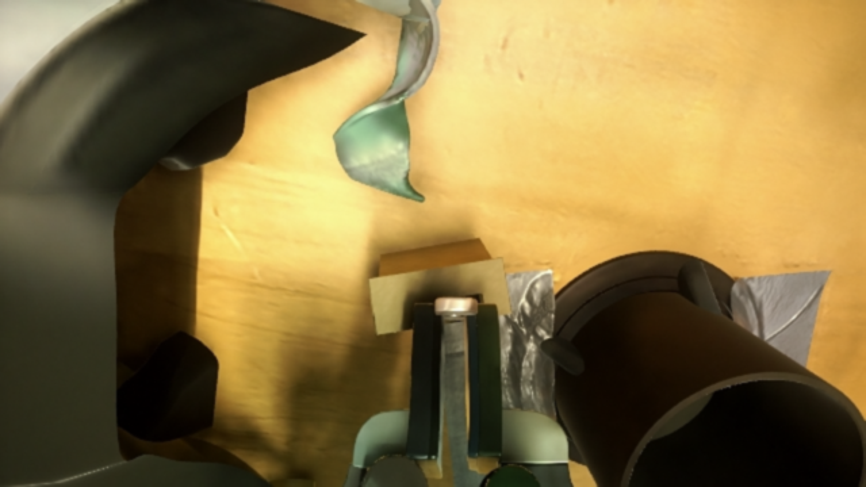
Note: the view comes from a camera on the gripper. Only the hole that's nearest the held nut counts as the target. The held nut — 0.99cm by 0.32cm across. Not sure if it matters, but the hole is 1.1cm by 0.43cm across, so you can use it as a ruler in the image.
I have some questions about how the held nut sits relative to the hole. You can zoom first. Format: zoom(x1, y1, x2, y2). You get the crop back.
zoom(400, 240, 540, 380)
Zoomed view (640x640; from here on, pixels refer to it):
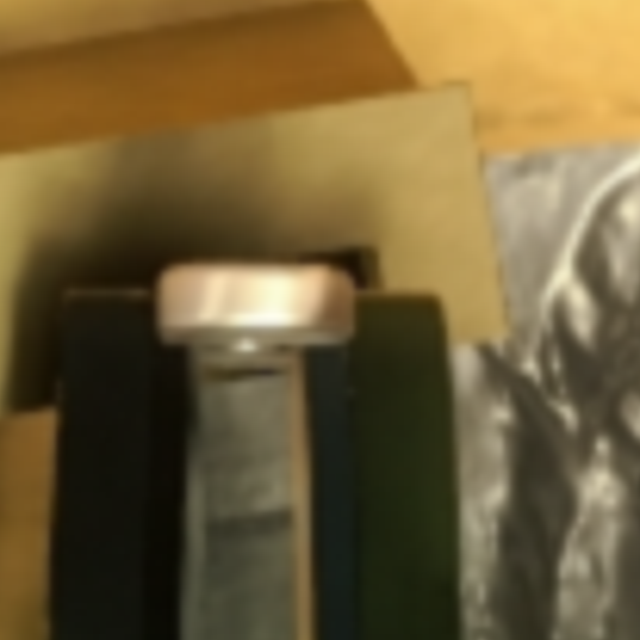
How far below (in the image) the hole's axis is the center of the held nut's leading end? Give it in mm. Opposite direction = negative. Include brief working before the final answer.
Leading end at [246, 340], hole at [293, 292]
Gap along the axis ≈ 3.5 mm
Pushed straight in, it lands at [244, 335]
Its miss has a component of 42.8 px toward the bottom of the picture
Scale that way ≈ 16.31 px/mm
Offset = 42.8 / 16.31 = 2.6 mm
=> 2.6
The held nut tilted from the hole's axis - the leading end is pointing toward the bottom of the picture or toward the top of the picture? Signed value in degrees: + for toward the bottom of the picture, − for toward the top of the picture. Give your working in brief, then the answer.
Leading end at [246, 340]
20 mm back along its center line: [256, 303]
If it were straight, that would be at [258, 374]
The difference has a component of 70.8 px toward the top of the picture
At about 19.8 px/mm, that's 70.8 / 19.8 = 3.6 mm
Its tail end leans asin(3.6 / 20) = 10° that way, so its leading end points toward the bottom of the picture
=> 10
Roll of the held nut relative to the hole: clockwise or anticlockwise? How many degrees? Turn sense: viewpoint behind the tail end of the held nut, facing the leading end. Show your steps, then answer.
Across its leading end, its midline runs from [181, 338] to [311, 341]
Matched to the hole, that would run from [182, 350] to [310, 330]
So it's rolled about 10° clockwise
=> 10° clockwise
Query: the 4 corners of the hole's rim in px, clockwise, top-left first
[199, 271], [376, 244], [388, 313], [210, 341]
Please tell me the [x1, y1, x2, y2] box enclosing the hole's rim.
[199, 244, 388, 341]
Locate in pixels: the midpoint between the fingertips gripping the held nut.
[247, 356]
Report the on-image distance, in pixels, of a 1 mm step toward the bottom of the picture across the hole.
16.3
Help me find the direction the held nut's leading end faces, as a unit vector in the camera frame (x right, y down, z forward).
[0.02, 0.24, 0.97]
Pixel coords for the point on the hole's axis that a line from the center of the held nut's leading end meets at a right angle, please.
[296, 296]
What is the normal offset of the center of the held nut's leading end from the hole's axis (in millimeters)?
4.0
